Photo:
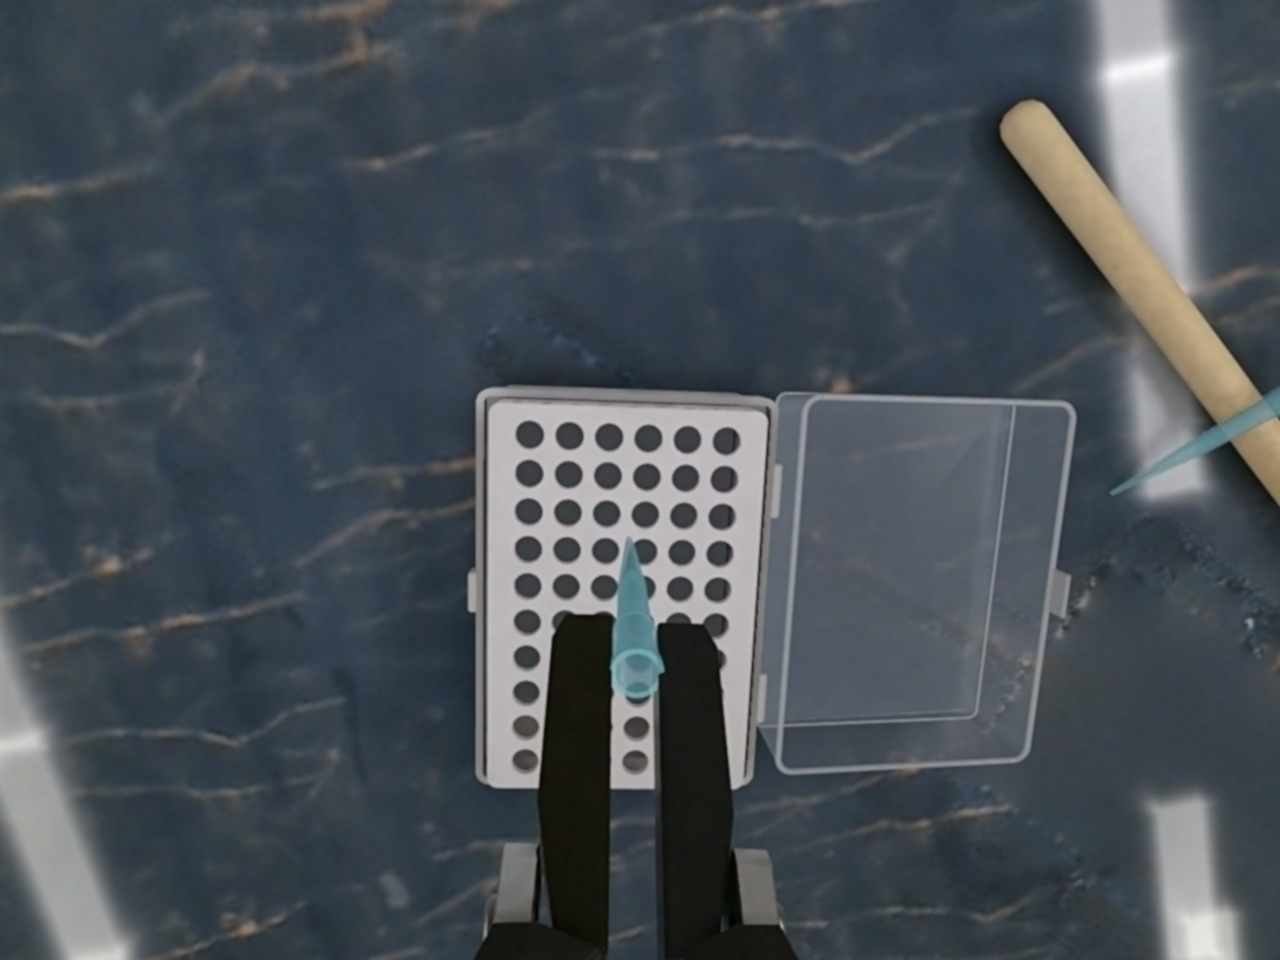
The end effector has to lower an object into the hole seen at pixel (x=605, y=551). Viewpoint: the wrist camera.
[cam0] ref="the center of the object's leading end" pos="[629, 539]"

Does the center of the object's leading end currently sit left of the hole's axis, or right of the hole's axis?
right

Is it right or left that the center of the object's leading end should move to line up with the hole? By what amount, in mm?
6.1 mm left

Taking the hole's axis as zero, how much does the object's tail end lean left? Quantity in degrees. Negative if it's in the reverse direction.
1

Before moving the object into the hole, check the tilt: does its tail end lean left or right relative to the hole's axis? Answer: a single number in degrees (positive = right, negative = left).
-1

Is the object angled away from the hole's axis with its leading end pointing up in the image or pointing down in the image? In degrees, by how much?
5° up

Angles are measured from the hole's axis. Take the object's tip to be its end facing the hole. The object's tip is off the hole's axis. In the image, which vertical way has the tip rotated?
Up

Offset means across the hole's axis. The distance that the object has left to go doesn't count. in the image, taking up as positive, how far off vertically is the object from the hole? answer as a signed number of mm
+6.5 mm

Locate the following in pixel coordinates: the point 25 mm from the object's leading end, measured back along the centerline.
[631, 575]

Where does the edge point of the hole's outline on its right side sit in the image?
[619, 551]

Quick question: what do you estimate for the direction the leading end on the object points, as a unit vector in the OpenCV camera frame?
[-0.03, -0.25, 0.97]

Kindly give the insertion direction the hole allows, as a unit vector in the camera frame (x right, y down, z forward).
[-0.05, -0.18, 0.98]

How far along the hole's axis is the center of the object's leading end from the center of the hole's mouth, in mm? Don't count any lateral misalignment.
11.6 mm

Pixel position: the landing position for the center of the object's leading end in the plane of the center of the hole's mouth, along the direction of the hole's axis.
[627, 528]

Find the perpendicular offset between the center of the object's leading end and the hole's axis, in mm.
8.9
